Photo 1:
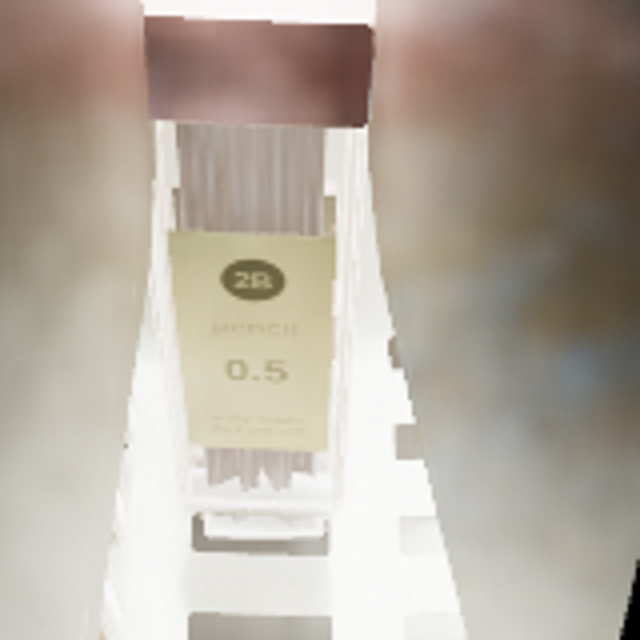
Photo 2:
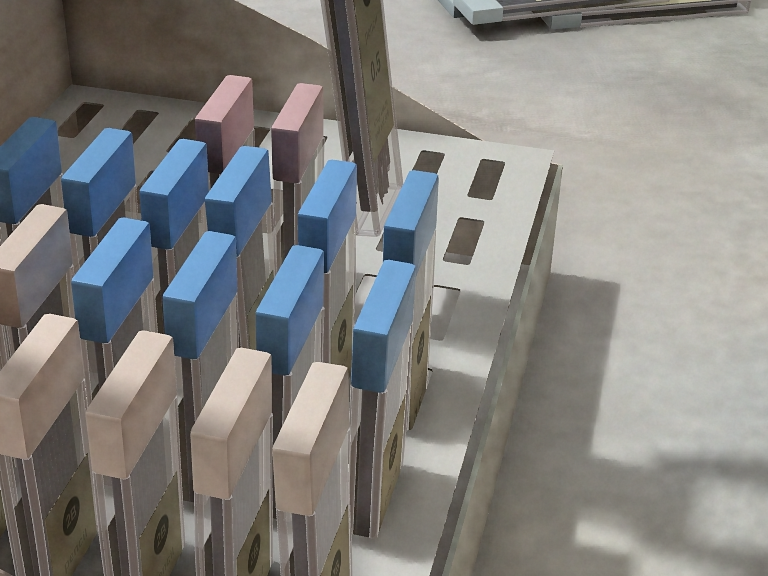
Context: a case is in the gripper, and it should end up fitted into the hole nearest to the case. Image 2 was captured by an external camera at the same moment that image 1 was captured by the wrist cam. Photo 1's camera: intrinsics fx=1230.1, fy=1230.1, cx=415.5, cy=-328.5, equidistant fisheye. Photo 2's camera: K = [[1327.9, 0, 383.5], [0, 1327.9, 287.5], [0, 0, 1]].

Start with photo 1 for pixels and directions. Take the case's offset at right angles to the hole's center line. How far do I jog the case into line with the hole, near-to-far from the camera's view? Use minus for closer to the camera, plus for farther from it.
+1.7 mm
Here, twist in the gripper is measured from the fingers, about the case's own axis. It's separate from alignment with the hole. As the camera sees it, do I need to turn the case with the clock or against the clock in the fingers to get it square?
against
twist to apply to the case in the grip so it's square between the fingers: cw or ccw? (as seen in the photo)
ccw
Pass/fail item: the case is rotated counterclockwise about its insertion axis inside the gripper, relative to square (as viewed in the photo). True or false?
False
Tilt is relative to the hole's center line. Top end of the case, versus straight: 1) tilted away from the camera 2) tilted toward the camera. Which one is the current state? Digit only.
1
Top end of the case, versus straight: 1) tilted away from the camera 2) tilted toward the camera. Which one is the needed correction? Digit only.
2
